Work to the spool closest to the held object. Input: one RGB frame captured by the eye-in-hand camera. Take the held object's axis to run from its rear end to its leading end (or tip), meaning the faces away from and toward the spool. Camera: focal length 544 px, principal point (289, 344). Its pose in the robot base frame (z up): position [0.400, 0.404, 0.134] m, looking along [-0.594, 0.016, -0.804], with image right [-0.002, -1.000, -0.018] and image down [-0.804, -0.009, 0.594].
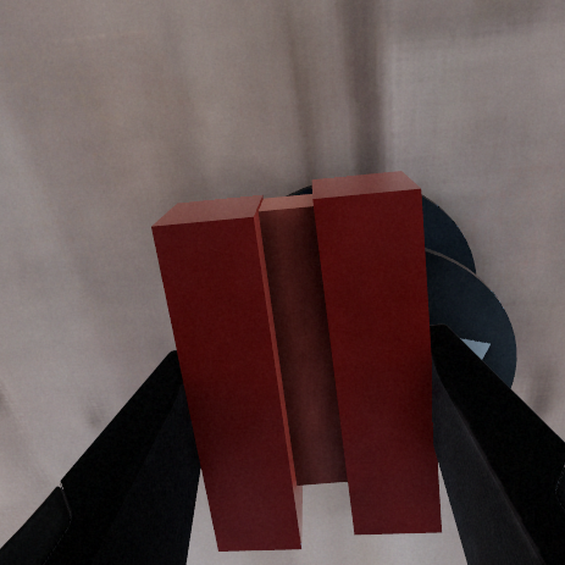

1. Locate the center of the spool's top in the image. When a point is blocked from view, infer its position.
(359, 383)
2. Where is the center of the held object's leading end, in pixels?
(303, 355)
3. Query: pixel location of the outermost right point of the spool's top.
(517, 372)
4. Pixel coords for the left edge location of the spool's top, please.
(207, 393)
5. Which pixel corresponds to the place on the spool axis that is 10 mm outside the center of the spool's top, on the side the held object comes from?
(363, 413)
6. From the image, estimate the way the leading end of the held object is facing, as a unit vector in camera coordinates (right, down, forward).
[0.03, -0.43, 0.90]
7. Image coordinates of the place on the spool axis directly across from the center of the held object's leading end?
(363, 413)
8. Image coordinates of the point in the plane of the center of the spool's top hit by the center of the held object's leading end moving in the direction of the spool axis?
(303, 327)
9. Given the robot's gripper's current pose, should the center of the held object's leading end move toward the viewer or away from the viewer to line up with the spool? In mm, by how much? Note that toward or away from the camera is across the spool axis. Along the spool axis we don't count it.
away, 17 mm
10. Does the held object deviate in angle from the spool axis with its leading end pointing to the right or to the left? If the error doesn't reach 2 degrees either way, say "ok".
ok
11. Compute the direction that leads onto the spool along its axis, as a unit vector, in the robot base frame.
[0.00, 0.00, -1.00]
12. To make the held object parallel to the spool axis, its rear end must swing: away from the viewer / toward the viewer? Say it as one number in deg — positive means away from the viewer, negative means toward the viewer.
11
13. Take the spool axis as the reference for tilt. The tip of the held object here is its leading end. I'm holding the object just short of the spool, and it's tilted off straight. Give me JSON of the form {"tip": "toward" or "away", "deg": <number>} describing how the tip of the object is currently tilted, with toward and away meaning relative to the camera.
{"tip": "away", "deg": 11}
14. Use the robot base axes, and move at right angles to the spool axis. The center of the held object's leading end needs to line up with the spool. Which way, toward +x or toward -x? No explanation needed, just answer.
-x
